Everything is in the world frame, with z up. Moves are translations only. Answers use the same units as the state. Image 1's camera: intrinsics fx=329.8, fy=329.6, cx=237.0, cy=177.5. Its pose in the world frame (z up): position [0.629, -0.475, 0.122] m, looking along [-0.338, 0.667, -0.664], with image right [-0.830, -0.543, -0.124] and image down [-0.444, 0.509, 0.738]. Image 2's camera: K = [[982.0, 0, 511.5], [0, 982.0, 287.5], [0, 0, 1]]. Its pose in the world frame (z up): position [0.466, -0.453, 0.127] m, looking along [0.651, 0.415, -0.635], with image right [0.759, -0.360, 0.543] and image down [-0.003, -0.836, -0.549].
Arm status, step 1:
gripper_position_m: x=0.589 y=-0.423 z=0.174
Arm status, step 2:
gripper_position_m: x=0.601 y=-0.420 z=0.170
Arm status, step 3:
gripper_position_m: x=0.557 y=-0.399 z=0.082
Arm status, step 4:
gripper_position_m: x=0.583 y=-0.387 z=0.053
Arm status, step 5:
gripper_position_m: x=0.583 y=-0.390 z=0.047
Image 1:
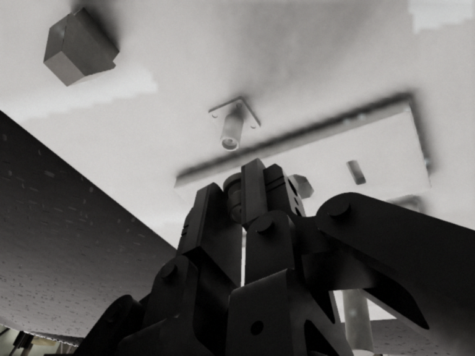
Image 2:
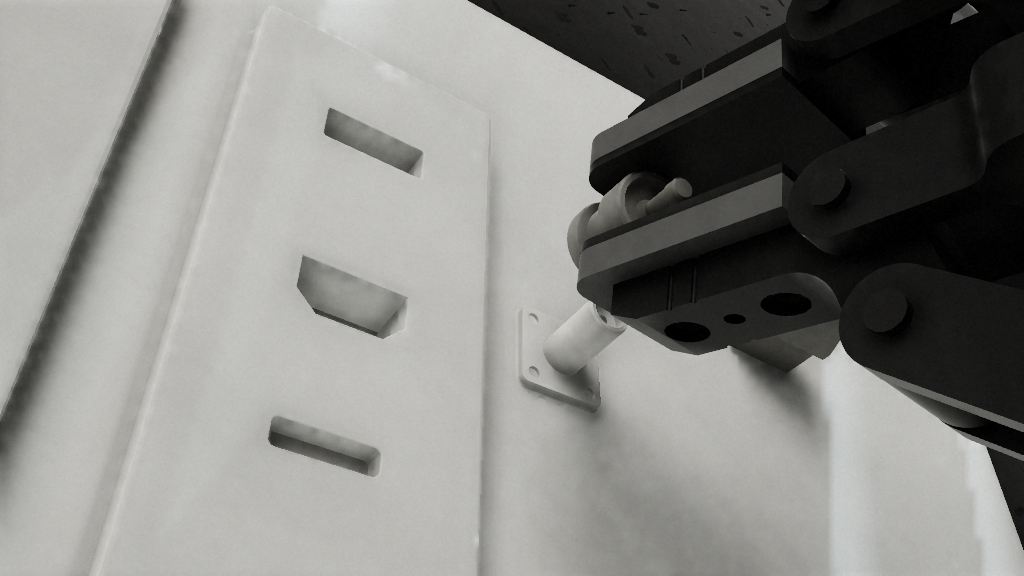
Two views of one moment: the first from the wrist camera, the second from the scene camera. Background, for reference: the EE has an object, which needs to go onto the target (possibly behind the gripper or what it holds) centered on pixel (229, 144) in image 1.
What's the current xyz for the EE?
x=0.583 y=-0.390 z=0.047
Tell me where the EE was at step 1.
x=0.589 y=-0.423 z=0.174
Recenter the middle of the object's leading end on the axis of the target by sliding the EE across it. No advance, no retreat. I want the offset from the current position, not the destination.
x=0.010 y=-0.004 z=0.000
